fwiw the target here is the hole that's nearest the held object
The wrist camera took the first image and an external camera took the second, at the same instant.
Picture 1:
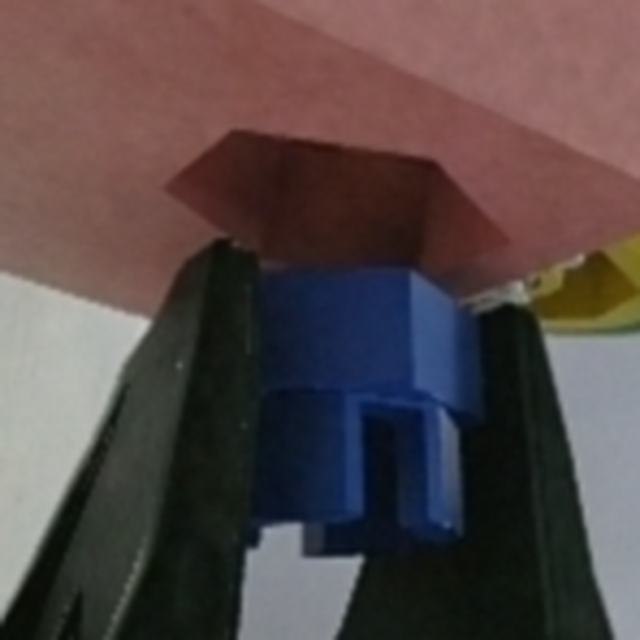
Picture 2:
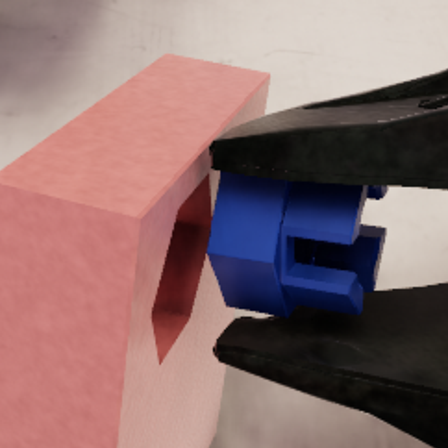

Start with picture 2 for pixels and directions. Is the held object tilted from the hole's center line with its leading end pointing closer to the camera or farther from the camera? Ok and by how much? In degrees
9 deg farther
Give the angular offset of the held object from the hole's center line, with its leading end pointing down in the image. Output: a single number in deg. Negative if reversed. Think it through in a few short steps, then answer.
Leading end at (240, 217)
20 mm back along its center line: (347, 232)
If it were straight, that would be at (348, 243)
The difference has a component of 9.6 px up in the image
At about 5.64 px/mm, that's 9.6 / 5.64 = 1.7 mm
Its rear end leans asin(1.7 / 20) = 5° that way, so its leading end points down in the image
=> +5
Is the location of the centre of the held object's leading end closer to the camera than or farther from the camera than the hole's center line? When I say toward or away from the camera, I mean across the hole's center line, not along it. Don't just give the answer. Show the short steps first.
Picture 2: leading end at (240, 217), hole at (184, 268)
Picture 1: leading end at (325, 318), hole at (335, 214)
Let g be the gap along the axis, d the offset away from picture 2's camera, and s the offset downward in picture 2
s ≈ -11.4 mm
In picture 2 it looks 7.7 mm out along the axis: 0.98 g + 0.22 d + 0.01 s = 7.7
In picture 1 it looks 1.1 mm across the axis (right is positive): -0.8 d - 0.61 s = 1.1
Solving: g = 6.3 mm, d = 7.3 mm
=> farther
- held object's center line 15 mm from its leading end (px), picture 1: (327, 453)
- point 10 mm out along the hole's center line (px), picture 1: (317, 308)
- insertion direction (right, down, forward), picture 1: [0.17, -0.93, 0.31]
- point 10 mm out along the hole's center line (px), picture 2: (238, 282)
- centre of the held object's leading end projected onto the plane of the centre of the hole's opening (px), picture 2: (208, 209)
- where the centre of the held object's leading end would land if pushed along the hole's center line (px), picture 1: (335, 264)
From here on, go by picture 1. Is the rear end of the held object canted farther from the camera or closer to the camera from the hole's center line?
closer
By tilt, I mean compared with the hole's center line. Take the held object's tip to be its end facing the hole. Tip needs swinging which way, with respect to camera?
Toward the camera.
